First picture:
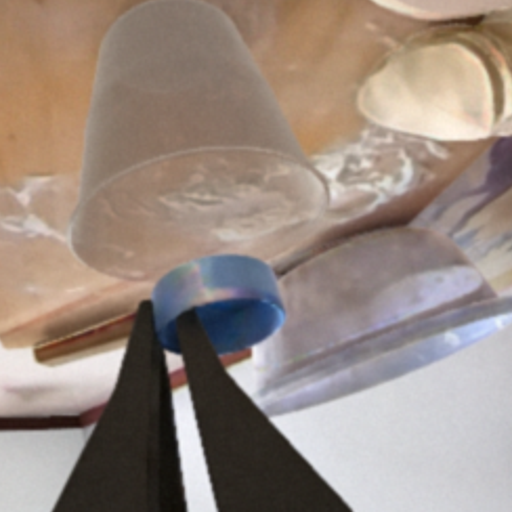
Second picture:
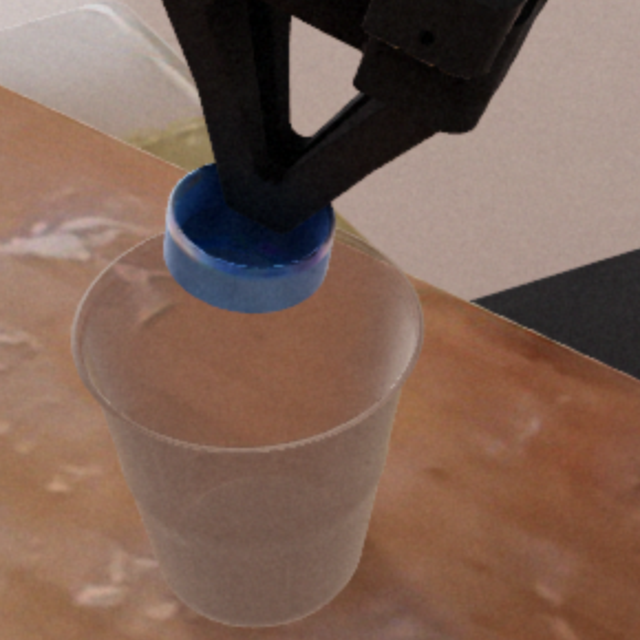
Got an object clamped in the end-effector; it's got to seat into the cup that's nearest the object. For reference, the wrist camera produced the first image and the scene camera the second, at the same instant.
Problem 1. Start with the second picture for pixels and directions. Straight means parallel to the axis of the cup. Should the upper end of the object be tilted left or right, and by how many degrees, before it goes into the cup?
Left, 8.1 degrees
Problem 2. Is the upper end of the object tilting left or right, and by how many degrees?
Right, 8.1 degrees
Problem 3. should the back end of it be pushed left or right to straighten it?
left
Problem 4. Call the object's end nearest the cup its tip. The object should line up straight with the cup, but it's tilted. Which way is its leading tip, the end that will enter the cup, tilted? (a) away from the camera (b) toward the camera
a
